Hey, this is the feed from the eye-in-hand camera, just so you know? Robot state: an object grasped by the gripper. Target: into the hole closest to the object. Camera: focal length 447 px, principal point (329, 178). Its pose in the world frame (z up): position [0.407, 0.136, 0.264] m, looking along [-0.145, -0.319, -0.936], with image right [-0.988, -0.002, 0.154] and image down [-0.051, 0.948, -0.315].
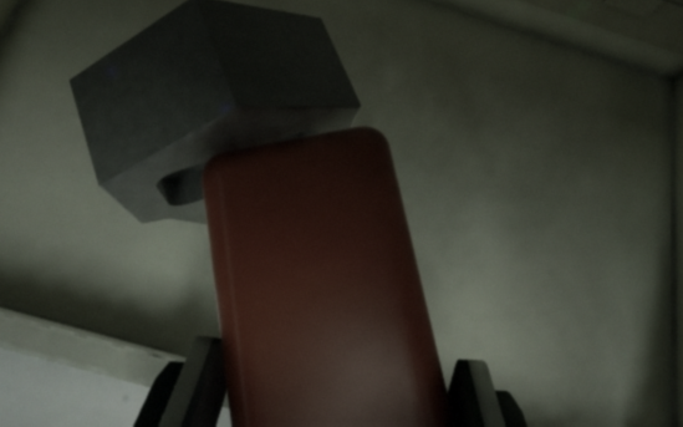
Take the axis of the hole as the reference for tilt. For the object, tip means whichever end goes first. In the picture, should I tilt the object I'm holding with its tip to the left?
Yes
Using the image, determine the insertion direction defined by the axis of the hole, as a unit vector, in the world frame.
[0.38, -0.92, 0.00]
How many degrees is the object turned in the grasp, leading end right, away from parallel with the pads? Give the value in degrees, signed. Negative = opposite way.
-17
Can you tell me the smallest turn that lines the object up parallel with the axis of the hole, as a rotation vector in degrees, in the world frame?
[3, 1, 11]
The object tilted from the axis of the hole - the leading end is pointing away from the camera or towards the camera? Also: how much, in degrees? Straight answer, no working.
towards, 1°
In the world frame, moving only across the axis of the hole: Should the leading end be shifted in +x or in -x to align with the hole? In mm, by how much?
+x, 14 mm
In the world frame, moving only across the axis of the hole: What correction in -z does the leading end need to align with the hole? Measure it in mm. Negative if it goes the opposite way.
21
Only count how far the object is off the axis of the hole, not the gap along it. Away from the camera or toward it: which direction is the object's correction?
Away from the camera.
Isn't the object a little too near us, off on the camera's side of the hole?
Yes
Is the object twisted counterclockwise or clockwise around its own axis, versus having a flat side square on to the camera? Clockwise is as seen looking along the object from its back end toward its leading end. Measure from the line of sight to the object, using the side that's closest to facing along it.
counterclockwise
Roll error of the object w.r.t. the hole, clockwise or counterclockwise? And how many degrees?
counterclockwise, 11°
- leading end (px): (295, 149)
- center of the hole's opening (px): (243, 170)
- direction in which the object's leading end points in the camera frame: [-0.19, -0.95, 0.24]
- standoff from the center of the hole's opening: 6 mm
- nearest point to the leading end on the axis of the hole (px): (248, 185)
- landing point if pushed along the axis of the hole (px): (288, 132)
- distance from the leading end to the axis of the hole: 26 mm
